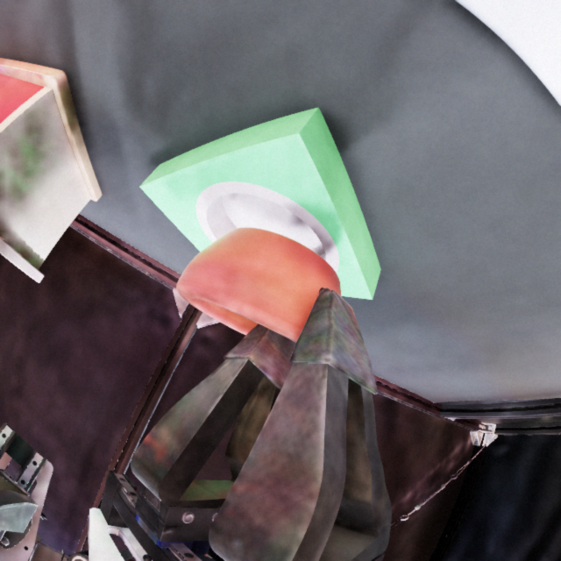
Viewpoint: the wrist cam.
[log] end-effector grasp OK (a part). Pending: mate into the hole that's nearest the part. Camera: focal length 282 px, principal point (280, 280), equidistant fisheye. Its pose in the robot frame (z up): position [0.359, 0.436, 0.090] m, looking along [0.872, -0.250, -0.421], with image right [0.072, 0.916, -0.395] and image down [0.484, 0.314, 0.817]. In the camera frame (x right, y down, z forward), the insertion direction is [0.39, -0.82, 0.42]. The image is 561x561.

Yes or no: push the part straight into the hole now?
No. Swing the part's tail end 7° towards the camera, pivoting on its leading end. Shift the part 12.7 mm left and 26.7 mm away from the camera. Then push it straight in.
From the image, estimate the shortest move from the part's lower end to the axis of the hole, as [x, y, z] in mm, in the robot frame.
[20.4, -21.4, 0.0]
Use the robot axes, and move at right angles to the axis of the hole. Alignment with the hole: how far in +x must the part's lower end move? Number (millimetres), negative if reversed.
+20.4
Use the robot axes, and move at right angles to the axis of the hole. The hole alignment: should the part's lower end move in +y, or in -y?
-y
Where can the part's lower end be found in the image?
(282, 262)
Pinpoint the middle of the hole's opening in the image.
(263, 242)
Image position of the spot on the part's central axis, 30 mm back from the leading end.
(252, 325)
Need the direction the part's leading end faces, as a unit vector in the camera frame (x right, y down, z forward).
[0.40, -0.86, 0.30]
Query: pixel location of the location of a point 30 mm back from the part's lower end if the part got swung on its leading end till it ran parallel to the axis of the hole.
(252, 323)
